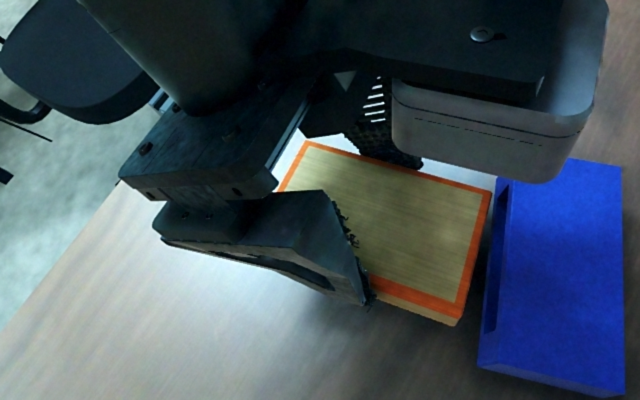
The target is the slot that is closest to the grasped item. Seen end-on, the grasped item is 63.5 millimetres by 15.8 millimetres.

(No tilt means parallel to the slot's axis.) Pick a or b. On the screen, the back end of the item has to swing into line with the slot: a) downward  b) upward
a
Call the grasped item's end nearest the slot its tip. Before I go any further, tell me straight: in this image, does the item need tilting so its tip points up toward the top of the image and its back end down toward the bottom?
Yes
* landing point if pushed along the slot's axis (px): (494,260)
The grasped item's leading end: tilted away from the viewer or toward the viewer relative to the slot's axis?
toward
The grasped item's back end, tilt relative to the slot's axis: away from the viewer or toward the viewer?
away
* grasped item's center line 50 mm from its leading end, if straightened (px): (363,232)
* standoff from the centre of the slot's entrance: 8.5 mm
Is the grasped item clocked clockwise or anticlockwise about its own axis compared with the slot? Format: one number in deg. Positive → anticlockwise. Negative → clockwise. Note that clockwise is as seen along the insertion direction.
9.6
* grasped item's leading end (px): (475,256)
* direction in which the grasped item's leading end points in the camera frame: [0.92, 0.29, -0.26]
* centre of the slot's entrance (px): (496,257)
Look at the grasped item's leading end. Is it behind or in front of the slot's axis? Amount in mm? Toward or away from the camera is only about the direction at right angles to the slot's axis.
behind, 1.8 mm
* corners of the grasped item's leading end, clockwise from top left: (493,190), (462,315), (454,328), (485,208)
